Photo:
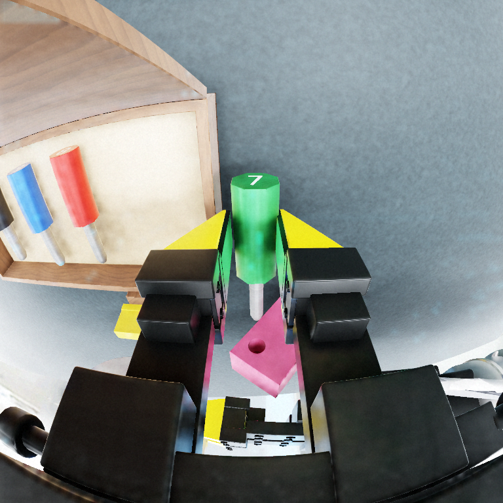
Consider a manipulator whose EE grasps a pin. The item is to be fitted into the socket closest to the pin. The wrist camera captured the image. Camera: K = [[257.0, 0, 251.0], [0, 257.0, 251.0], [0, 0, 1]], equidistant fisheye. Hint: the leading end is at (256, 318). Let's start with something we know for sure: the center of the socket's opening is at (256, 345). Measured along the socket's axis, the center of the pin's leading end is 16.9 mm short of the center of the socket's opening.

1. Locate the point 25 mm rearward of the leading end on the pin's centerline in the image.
(256, 286)
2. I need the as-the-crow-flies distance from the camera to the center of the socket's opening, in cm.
15.6 cm
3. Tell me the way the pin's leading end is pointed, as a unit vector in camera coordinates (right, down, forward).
[0.02, 0.81, 0.59]
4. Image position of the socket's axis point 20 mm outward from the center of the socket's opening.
(257, 328)
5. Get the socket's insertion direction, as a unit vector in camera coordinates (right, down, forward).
[0.00, 0.76, 0.65]
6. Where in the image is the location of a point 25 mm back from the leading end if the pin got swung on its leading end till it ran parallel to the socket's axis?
(257, 289)
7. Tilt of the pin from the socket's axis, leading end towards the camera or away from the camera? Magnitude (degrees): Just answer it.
4° towards
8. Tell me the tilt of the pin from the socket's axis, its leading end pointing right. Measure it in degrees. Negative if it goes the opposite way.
1
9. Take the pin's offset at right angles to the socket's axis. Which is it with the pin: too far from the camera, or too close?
Too far from the camera, 8.9 mm.
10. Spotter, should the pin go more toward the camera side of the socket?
Yes
